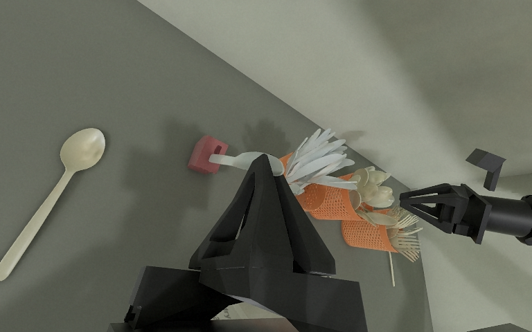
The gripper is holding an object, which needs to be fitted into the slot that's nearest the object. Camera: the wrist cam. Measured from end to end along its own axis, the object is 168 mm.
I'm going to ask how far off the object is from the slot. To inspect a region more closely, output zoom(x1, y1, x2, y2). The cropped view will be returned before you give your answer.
zoom(170, 100, 270, 200)
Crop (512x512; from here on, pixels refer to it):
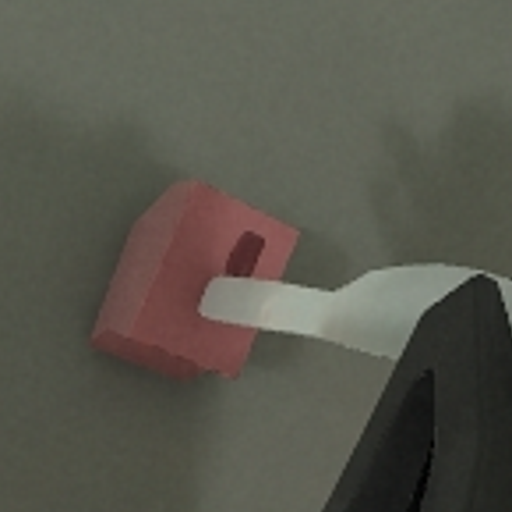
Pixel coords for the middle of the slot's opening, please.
[242, 260]
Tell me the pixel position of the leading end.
[208, 296]
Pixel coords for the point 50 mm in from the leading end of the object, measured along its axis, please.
[267, 305]
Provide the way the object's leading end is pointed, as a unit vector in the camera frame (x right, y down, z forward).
[-0.51, -0.08, 0.86]
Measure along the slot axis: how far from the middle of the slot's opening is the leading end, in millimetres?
Unclear at this size: roughly 0 to 20 mm. A closer look would settle it.
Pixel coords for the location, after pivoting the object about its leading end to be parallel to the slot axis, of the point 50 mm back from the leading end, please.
[267, 309]
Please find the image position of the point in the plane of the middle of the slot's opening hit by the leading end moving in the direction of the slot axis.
[205, 295]
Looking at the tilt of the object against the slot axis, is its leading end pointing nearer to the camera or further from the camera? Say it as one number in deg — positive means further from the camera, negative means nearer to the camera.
0
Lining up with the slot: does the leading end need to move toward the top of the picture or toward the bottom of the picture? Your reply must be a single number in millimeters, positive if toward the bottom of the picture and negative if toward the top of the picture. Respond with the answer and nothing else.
-10.8
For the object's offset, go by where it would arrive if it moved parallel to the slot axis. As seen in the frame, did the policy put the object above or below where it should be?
Below
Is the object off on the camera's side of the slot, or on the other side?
the camera's side
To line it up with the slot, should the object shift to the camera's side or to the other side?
the other side
